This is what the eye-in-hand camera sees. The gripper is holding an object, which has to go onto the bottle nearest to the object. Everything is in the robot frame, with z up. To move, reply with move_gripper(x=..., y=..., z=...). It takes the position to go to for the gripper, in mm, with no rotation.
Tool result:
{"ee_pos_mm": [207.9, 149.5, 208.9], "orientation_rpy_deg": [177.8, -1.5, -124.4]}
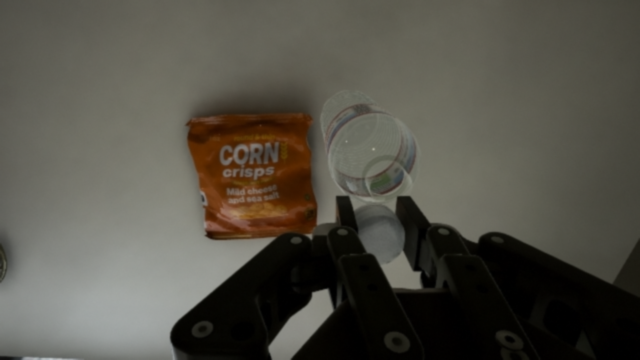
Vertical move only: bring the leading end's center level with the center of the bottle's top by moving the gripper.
move_gripper(x=207.9, y=149.5, z=174.2)

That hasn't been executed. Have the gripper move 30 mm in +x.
move_gripper(x=237.9, y=149.5, z=208.9)
